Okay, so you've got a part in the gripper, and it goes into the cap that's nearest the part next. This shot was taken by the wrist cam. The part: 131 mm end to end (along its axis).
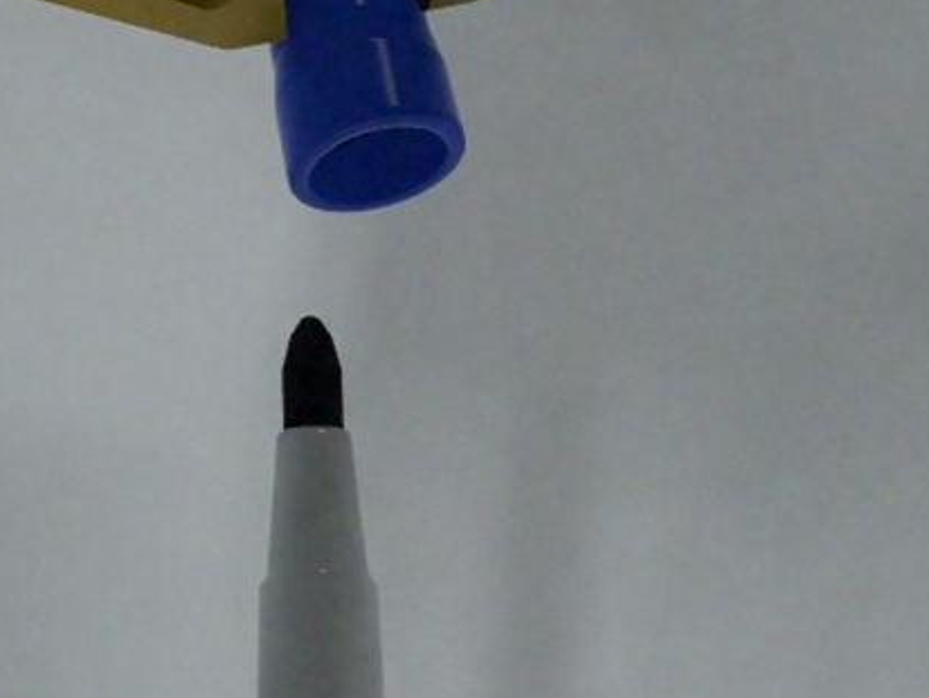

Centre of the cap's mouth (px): (378, 168)
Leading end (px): (310, 316)
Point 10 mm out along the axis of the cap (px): (406, 293)
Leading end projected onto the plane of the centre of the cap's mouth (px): (281, 185)
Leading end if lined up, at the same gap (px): (407, 298)
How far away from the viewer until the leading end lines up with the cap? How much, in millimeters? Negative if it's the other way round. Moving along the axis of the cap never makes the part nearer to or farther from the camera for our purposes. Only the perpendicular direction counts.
1
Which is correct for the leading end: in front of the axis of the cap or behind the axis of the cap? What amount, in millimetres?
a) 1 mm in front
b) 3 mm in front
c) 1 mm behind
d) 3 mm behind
a
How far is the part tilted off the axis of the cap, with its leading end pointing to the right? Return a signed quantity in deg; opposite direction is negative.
11.1
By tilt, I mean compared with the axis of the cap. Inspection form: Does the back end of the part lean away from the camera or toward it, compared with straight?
The back end leans 6.1° away from the camera.
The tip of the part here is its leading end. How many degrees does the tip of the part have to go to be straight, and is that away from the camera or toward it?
6.1°, away from the camera
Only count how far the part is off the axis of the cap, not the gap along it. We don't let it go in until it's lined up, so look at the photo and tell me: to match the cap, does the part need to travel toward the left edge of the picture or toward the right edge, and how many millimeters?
Toward the right edge, 7 mm
